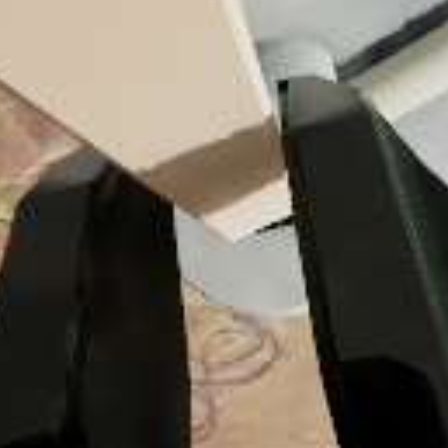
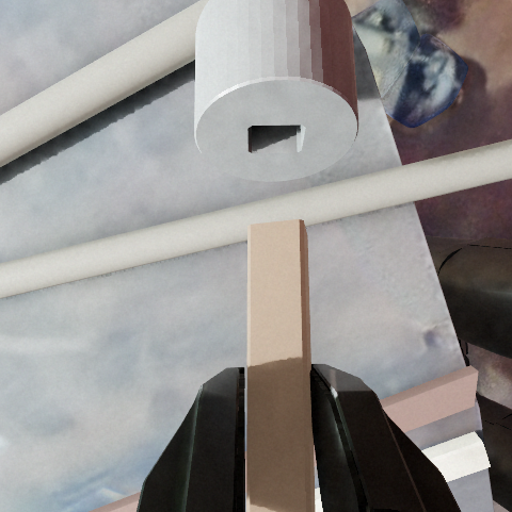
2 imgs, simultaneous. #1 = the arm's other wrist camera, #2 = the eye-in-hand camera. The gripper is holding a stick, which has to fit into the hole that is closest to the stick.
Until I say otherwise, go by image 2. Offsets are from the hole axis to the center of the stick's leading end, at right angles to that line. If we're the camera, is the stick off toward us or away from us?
toward us
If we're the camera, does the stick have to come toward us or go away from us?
away from us
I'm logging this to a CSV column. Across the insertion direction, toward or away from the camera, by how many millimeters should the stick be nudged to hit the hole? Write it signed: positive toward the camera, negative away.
-4.1
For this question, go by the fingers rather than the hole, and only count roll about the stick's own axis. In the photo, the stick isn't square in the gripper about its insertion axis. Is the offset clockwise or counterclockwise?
Counterclockwise
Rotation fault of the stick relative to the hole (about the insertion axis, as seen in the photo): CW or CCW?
CCW
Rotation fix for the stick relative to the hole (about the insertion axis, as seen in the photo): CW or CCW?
CW
